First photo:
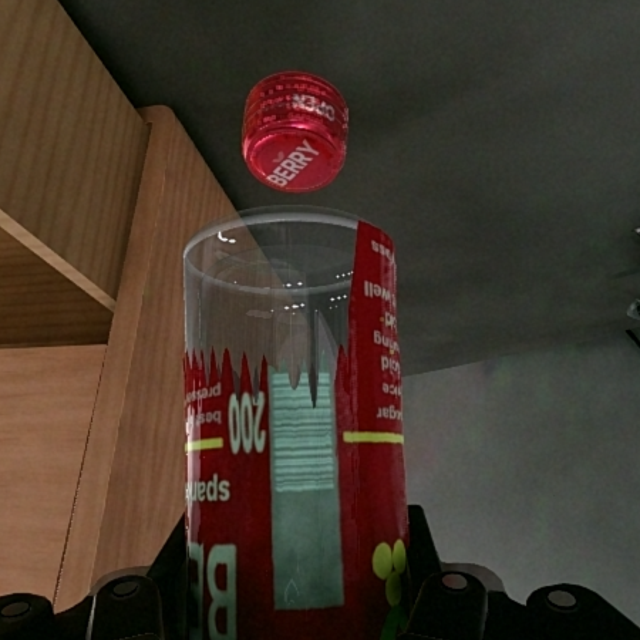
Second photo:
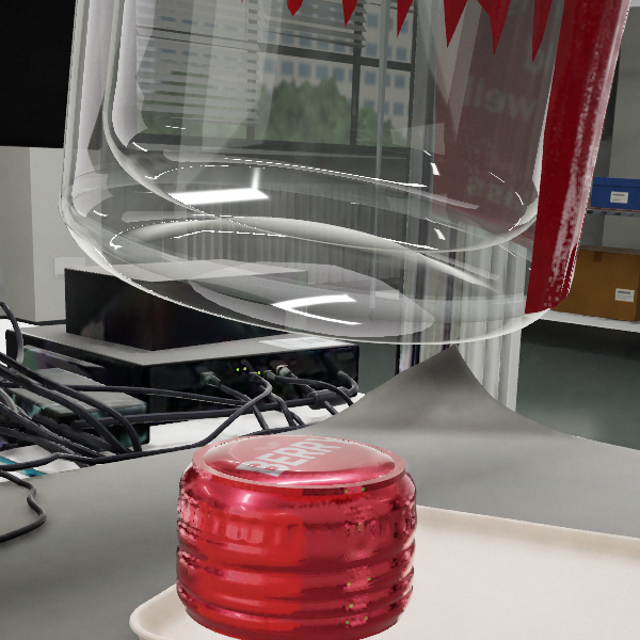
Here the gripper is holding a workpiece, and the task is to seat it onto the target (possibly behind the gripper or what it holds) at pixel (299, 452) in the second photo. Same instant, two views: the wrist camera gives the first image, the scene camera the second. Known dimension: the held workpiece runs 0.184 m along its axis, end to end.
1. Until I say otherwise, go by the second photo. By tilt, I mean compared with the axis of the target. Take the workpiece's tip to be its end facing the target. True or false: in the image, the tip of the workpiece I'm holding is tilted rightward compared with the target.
False
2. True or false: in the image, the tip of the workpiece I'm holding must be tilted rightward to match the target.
True
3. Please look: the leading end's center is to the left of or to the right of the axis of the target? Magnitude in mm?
Right, 1 mm
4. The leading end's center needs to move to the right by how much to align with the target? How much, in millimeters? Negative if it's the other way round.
-1
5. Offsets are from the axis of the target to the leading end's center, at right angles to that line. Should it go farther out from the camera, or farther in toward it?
Farther out from the camera, 5 mm.
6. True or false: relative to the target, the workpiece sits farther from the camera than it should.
False
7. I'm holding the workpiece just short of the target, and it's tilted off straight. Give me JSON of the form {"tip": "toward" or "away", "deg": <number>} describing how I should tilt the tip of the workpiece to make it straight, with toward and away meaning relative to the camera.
{"tip": "toward", "deg": 9}
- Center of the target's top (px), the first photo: (292, 165)
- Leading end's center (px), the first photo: (288, 244)
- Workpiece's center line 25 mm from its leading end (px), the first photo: (291, 337)
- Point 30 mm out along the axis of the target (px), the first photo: (283, 265)
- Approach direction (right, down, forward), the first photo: [0.06, -0.94, 0.34]
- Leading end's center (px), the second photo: (313, 274)
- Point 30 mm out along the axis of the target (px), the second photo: (307, 186)
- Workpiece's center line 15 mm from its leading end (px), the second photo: (333, 132)
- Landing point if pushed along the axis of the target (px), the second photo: (307, 463)
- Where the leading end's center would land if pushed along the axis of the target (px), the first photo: (294, 177)
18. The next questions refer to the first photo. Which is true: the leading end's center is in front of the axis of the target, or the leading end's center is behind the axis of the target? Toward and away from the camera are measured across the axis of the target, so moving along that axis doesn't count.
Behind
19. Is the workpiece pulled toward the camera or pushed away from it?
pushed
